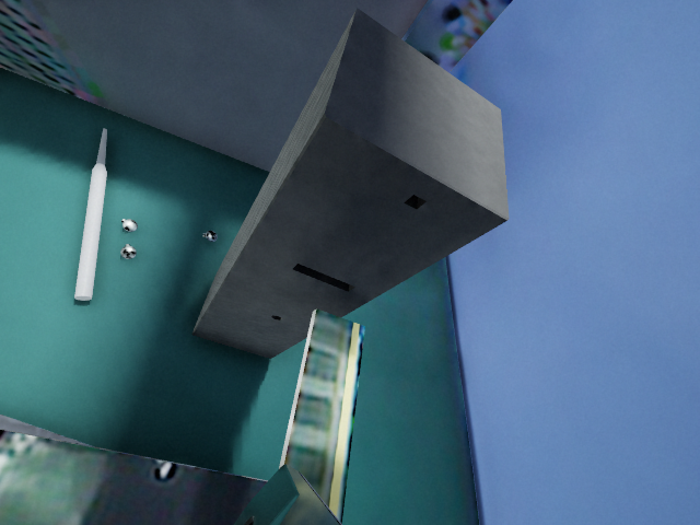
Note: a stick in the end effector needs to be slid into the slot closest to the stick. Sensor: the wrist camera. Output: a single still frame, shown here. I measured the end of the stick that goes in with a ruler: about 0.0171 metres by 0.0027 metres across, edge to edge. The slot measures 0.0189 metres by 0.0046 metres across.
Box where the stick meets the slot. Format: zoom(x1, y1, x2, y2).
zoom(160, 135, 550, 525)
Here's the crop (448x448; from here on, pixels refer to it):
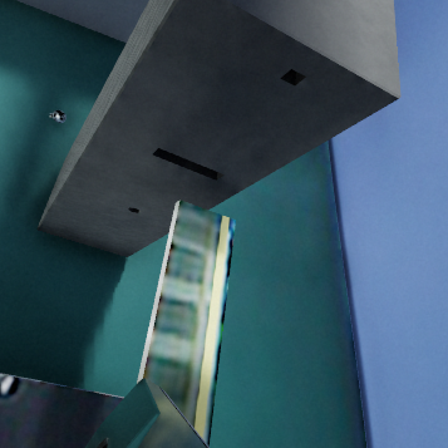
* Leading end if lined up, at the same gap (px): [182, 193]
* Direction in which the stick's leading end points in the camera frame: [0.13, -0.82, 0.56]
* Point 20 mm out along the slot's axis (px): [171, 238]
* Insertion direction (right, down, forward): [0.16, -0.84, 0.51]
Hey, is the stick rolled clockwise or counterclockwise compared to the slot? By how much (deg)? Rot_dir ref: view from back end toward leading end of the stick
Clockwise, 1°
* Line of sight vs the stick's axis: 65°
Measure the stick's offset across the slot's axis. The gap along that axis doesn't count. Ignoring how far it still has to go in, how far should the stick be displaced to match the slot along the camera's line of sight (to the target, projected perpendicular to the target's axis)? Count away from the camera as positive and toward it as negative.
-8.2 mm
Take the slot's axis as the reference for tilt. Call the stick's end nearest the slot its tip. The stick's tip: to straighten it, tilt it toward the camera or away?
Toward, by 3°.
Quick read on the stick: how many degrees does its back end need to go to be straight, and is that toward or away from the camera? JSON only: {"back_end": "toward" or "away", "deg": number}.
{"back_end": "away", "deg": 3}
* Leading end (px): [206, 211]
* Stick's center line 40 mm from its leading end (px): [179, 381]
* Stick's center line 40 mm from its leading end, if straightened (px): [173, 381]
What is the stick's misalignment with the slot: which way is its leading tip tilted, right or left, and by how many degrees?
Left, 2 degrees
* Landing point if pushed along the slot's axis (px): [211, 183]
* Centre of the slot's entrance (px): [188, 164]
